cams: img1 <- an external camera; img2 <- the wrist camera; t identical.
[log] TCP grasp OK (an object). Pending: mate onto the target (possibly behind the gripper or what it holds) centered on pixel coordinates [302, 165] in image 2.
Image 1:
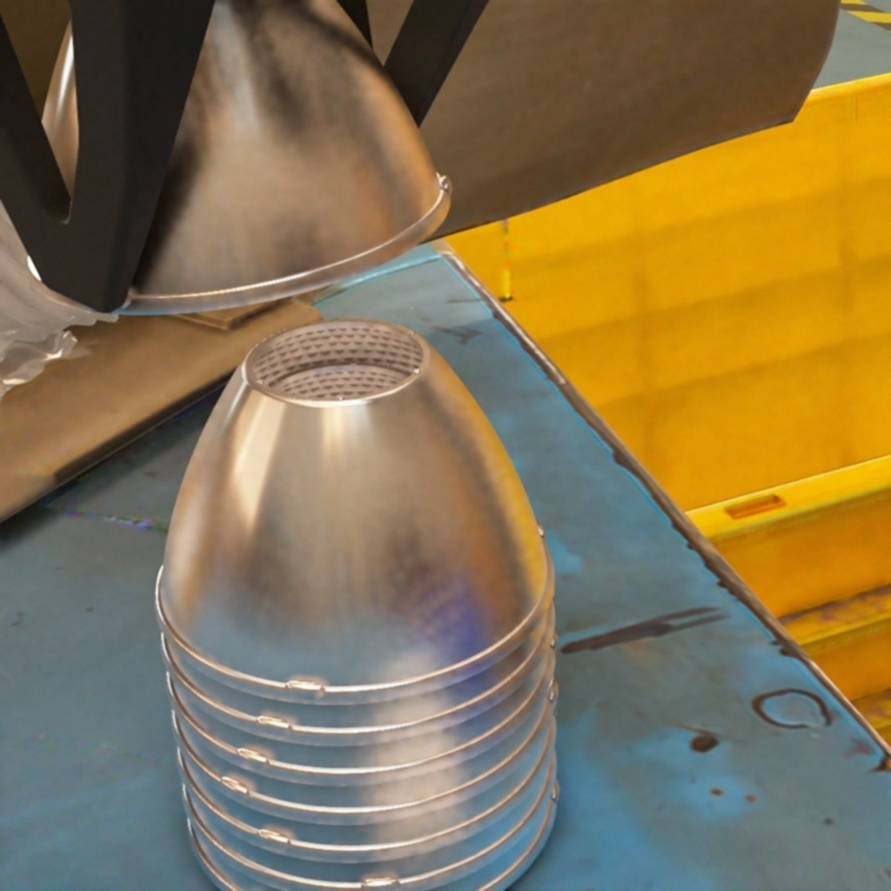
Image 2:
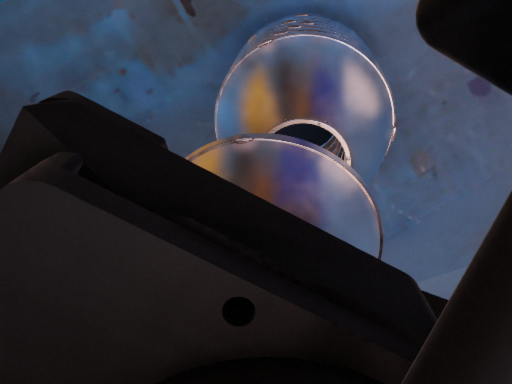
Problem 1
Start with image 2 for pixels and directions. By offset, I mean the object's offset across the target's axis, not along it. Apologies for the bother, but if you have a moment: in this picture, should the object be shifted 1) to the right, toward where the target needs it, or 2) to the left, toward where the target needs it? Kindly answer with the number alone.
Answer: 1

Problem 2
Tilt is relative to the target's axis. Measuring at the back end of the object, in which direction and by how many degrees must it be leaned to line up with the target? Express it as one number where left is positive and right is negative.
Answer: -2°

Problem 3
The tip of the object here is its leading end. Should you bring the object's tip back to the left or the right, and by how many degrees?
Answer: The left, 2°

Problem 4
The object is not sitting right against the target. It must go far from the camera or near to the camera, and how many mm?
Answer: Near to the camera, by 18 mm.

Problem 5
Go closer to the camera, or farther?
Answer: Closer.

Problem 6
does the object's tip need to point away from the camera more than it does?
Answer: yes

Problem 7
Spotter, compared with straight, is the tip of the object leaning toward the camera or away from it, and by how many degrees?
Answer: Toward the camera, 6°

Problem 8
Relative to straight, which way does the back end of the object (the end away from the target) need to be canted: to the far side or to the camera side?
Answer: Camera side
